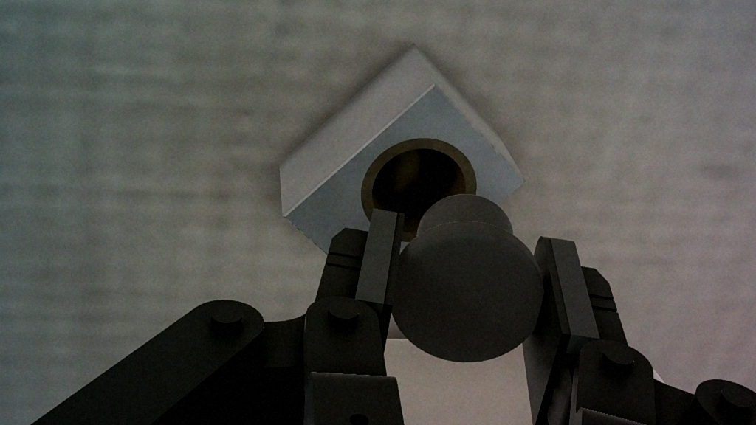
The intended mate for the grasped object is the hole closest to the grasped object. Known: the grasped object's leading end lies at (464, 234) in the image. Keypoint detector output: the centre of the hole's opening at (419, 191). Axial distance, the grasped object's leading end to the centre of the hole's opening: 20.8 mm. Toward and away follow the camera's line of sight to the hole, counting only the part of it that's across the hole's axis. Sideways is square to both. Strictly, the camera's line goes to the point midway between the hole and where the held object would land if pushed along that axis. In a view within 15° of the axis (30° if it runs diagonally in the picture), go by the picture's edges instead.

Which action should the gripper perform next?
Swing the grasped object's rear end 10 degrees right and 5 degrees away from the camera, pivoting on its leading end. Move the grasped object 6.3 mm left and 2.8 mm toward the camera. Then slide it straight in.
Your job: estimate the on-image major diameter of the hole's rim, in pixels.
95 px
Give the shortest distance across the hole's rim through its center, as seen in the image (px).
83 px
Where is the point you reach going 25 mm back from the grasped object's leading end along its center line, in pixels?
(465, 294)
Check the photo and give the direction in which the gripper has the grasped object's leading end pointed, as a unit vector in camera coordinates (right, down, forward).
[0.08, -0.45, 0.89]
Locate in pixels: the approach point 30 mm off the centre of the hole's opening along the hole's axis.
(442, 255)
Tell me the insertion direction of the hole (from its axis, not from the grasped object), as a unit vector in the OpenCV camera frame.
[-0.12, -0.47, 0.87]
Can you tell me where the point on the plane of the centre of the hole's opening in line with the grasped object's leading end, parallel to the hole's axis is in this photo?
(447, 192)
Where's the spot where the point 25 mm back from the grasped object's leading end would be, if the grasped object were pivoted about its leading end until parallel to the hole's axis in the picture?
(490, 296)
